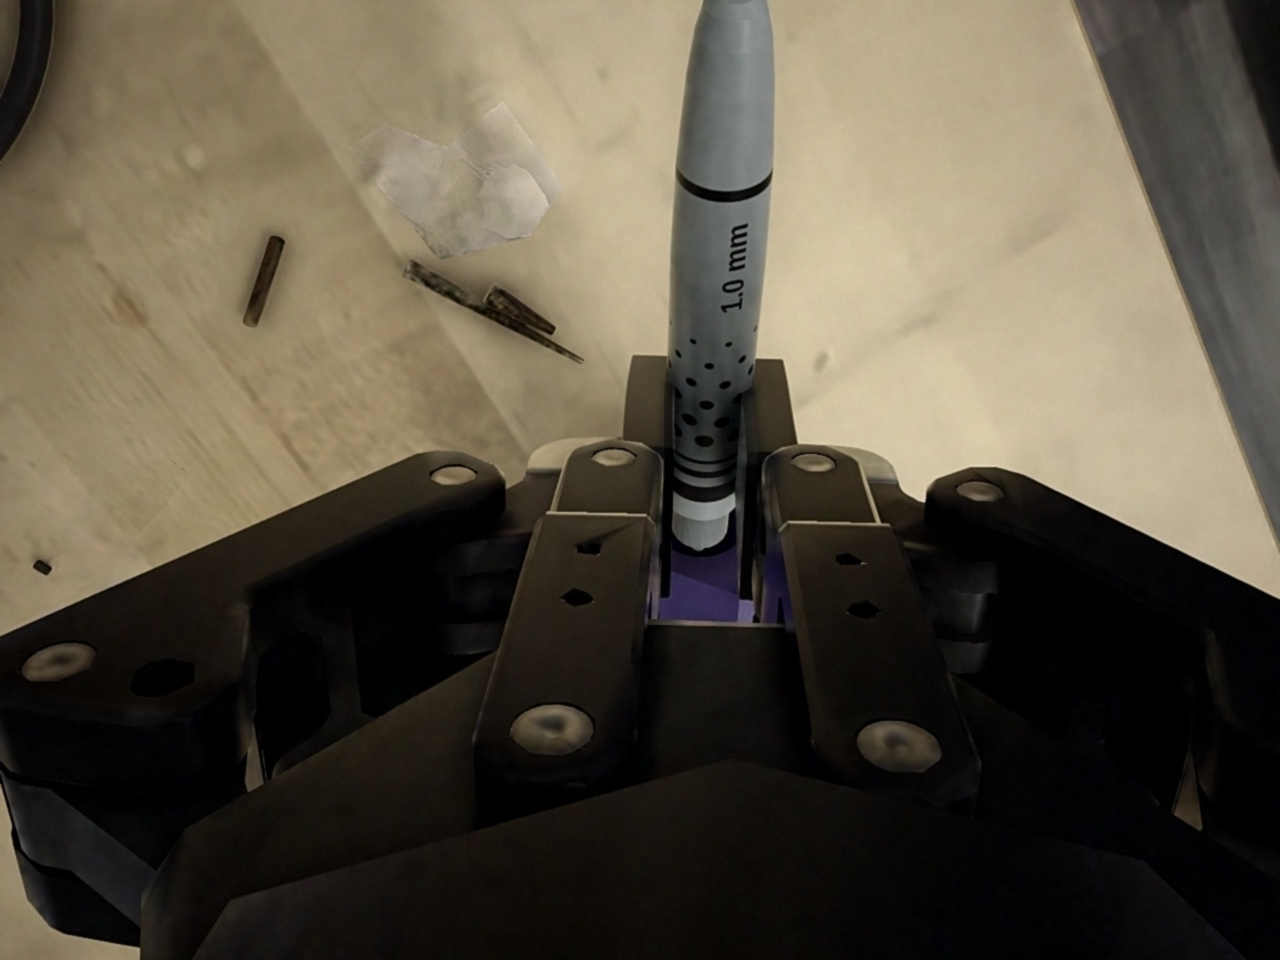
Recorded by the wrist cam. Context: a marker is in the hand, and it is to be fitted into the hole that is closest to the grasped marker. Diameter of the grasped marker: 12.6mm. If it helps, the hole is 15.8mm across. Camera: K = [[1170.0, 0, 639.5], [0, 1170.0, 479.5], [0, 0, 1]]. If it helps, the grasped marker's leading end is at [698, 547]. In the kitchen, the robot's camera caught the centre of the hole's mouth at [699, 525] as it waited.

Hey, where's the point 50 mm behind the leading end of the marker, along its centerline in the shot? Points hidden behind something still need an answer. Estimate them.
[711, 346]

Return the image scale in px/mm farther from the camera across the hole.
3.9

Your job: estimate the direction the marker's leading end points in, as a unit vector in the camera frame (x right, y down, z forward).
[0.00, 0.61, 0.79]

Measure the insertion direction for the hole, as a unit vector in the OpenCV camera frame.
[-0.01, 0.74, 0.67]

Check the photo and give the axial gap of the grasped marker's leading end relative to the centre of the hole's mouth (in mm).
2.3 mm

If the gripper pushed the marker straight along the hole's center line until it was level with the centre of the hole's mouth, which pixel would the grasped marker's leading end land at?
[697, 556]

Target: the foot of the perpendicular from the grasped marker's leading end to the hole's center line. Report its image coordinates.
[699, 516]

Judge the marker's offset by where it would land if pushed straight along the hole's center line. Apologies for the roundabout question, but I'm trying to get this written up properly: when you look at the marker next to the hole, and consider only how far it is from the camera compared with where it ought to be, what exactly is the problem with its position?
It's too close to the camera

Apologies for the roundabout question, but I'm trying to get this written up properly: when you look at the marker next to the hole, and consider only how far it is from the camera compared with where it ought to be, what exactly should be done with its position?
Move it farther from the camera

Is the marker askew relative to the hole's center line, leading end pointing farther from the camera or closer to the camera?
farther

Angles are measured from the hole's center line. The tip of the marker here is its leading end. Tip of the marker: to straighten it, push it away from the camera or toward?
Toward

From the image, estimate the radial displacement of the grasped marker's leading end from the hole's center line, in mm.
7.7 mm
